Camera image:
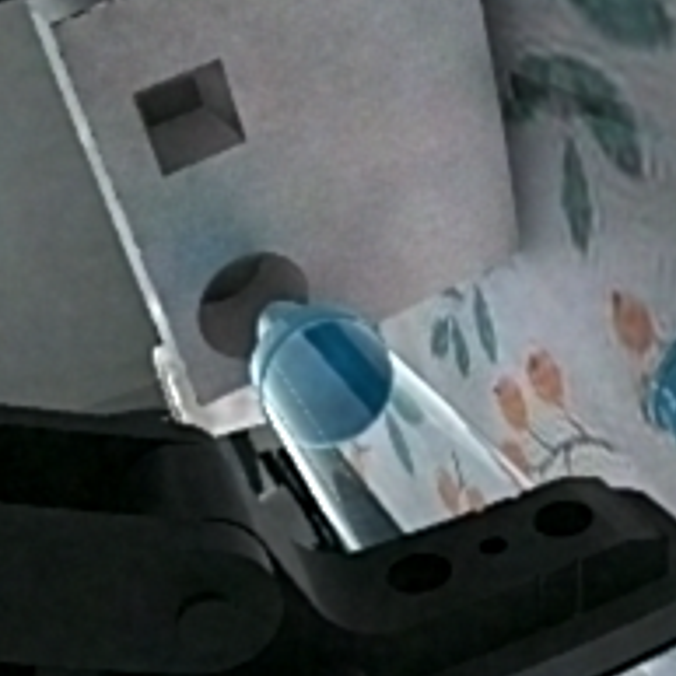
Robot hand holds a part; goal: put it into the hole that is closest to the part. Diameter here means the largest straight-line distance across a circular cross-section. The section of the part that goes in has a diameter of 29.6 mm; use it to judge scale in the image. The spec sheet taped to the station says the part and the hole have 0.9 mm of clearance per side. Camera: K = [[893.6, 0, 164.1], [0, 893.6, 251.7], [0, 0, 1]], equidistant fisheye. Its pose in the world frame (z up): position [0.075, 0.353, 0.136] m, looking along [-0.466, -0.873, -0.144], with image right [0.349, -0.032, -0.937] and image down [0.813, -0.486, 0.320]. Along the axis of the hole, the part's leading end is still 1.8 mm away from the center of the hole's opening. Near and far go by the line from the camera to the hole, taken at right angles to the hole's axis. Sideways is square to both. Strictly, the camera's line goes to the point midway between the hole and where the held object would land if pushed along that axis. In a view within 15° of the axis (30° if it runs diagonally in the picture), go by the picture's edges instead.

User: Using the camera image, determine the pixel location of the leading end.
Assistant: (280, 322)

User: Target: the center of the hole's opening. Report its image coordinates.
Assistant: (254, 307)

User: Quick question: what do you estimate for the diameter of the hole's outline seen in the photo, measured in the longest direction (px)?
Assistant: 119

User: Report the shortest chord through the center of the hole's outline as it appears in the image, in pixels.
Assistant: 97

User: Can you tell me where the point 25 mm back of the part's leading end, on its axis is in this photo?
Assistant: (304, 353)

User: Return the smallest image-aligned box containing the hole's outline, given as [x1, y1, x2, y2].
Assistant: [197, 252, 309, 358]

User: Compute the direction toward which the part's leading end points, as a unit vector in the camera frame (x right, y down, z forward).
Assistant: [-0.12, -0.22, 0.97]

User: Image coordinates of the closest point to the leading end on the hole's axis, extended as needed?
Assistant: (257, 310)

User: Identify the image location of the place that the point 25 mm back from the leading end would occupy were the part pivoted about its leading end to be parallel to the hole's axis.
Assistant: (318, 370)

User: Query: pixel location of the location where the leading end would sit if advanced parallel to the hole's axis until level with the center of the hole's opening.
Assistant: (277, 319)

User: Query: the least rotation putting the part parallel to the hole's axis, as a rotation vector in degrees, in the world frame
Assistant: [-3, 5, -13]

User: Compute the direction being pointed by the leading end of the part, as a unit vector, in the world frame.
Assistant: [-0.67, -0.73, -0.10]

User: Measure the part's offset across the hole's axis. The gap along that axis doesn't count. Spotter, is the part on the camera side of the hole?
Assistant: No

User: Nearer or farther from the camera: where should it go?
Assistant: nearer

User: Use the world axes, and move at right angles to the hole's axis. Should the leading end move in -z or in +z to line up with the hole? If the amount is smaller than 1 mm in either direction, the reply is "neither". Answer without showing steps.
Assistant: +z

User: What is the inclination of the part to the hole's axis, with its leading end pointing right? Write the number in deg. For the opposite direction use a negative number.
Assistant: +0.1

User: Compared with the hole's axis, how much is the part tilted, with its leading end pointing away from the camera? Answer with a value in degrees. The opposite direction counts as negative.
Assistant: +14.7

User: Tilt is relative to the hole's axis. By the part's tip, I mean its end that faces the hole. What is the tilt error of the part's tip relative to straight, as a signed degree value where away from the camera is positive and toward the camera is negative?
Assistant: +14.7°
